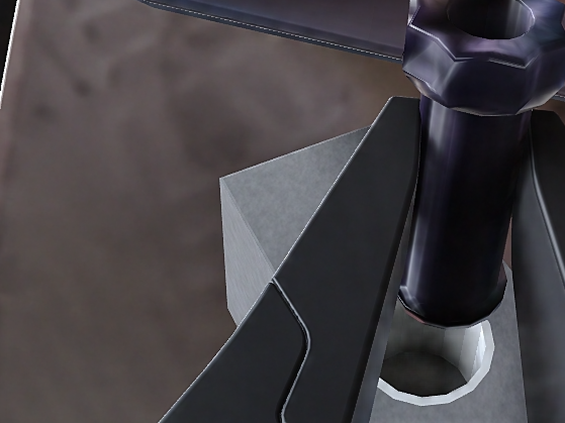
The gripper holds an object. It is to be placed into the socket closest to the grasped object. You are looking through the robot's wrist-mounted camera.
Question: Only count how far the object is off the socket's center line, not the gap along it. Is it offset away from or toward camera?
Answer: Toward

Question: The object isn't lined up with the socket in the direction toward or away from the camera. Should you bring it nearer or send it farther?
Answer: Farther

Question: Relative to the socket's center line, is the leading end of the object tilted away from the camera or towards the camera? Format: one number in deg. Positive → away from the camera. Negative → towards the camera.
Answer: -6

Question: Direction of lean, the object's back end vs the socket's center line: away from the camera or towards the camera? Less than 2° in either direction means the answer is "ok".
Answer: Away

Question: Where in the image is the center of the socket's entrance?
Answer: [425, 341]

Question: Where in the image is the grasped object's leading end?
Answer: [448, 285]

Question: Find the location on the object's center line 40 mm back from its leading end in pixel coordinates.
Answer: [484, 55]

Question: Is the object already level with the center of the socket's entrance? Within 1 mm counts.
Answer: No

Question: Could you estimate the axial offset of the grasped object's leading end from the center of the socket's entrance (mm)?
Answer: 18.4 mm

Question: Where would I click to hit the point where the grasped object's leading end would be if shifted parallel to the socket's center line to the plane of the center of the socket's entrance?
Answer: [435, 357]
